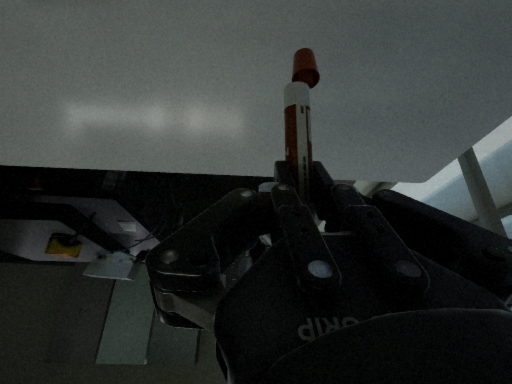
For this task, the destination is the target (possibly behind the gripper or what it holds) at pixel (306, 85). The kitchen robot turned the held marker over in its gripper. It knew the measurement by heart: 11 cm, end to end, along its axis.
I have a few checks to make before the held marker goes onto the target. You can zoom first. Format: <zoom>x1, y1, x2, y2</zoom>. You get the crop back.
<zoom>230, 40, 330, 140</zoom>
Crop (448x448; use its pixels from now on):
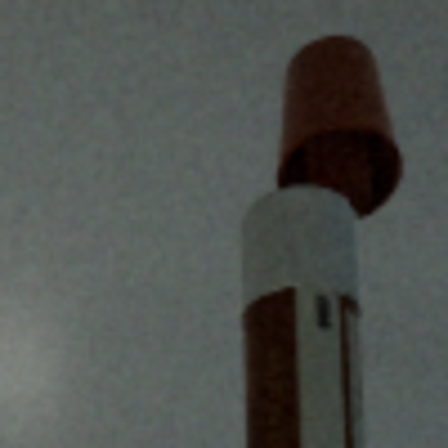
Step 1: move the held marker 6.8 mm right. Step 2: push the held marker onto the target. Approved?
No. Tilt the held marker's tail end 11 degrees to the near side, pivoting on its leading end. Then make that move, and guide it straight on.
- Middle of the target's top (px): (341, 203)
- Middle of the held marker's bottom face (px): (296, 221)
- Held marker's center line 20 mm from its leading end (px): (300, 338)
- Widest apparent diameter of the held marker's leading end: 119 px
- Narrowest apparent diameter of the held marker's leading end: 74 px
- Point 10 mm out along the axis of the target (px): (345, 251)
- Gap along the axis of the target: 2.4 mm
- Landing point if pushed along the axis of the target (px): (296, 210)
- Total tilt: 11 degrees
